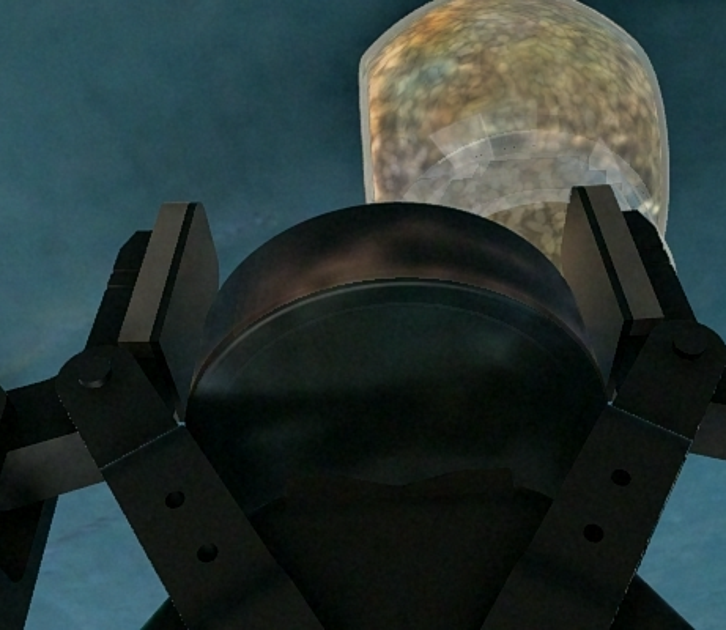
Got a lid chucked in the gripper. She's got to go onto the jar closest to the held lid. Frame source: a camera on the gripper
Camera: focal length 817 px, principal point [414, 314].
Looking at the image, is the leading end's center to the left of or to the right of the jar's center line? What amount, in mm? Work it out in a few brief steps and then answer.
Leading end at [394, 366], jar at [536, 312]
Gap along the axis ≈ 30.7 mm
Pushed straight on, it lands at [388, 265]
Its miss has a component of 136.6 px left
Scale that way ≈ 4.8 px/mm
Offset = 136.6 / 4.8 = 28.5 mm
=> 28.5 mm left

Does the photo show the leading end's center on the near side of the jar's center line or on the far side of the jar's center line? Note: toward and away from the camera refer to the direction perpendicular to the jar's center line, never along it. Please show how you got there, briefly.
Leading end at [394, 366], jar at [536, 312]
Gap along the axis ≈ 30.7 mm
Pushed straight on, it lands at [388, 265]
Its miss has a component of 73.3 px to the near side
Scale that way ≈ 3.84 px/mm
Offset = 73.3 / 3.84 = 19.1 mm
=> Near side

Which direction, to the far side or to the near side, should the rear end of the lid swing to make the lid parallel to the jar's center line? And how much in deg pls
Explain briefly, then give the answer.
If it were straight, the lid would be seen about 42° from end-on
It's seen about 41° from end-on
Its rear end leans 42 - 41 = 1° to the near side, so its leading end points to the far side
=> 1 degree to the far side
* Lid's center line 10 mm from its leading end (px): [397, 406]
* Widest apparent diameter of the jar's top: 287 px
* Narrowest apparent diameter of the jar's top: 220 px
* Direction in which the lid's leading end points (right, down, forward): [-0.06, -0.61, 0.79]
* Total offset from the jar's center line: 34.3 mm
